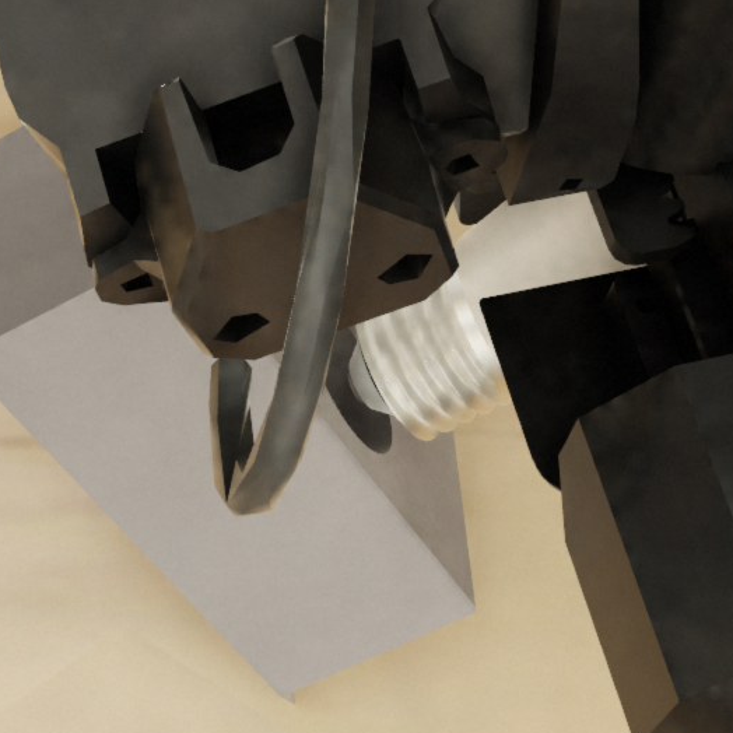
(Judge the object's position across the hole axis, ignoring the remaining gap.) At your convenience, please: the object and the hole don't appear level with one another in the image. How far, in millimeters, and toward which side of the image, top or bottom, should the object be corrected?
Toward the top, 2 mm
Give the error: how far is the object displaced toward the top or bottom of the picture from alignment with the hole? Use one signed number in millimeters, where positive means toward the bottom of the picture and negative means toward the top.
+2 mm
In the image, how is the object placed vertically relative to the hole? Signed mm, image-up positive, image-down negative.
-2 mm
